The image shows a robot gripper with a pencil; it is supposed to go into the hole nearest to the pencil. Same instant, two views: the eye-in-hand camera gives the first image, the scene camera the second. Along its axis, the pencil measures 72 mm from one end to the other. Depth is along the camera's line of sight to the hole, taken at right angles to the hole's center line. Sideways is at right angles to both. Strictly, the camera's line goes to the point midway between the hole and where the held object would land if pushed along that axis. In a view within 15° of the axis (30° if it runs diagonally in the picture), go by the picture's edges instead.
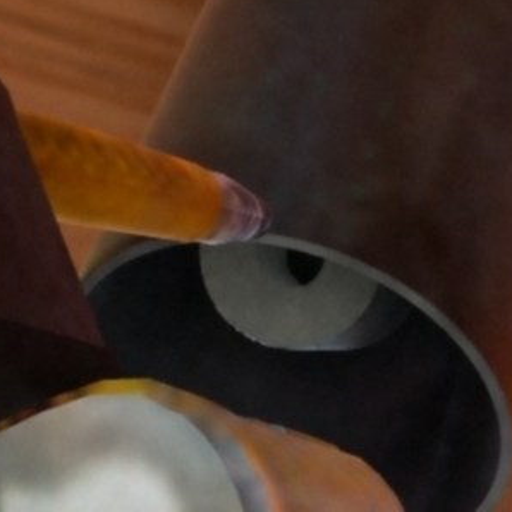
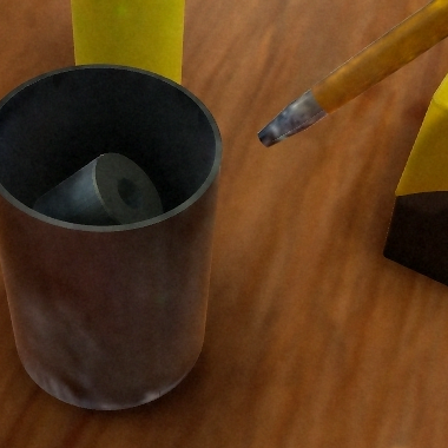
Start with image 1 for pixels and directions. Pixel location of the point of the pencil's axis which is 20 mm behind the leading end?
(144, 192)
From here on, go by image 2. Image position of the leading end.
(263, 140)
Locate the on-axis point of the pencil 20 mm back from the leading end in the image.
(354, 77)
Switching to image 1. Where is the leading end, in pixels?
(252, 218)
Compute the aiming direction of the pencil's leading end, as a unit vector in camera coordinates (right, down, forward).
[0.47, 0.18, 0.87]
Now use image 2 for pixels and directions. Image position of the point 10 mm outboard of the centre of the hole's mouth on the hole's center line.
(167, 169)
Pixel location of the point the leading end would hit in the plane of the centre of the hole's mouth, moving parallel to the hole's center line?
(134, 221)
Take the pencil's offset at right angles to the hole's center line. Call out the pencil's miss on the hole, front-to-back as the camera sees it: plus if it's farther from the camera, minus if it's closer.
-4.0 mm
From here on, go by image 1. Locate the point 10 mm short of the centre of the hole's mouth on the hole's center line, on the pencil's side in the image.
(259, 246)
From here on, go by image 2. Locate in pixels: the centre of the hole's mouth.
(130, 193)
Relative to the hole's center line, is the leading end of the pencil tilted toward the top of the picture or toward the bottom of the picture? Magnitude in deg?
2° down
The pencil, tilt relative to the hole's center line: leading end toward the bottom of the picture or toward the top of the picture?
Down
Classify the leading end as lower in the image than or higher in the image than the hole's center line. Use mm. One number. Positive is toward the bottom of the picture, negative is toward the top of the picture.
4.9
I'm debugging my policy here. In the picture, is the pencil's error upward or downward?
Downward
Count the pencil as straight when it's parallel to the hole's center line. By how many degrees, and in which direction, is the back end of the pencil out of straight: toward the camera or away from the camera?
5°, away from the camera
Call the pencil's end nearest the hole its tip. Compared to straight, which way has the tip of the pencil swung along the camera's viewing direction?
Toward the camera
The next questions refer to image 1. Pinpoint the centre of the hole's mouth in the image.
(290, 251)
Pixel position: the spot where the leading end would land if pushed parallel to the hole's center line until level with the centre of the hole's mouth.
(353, 239)
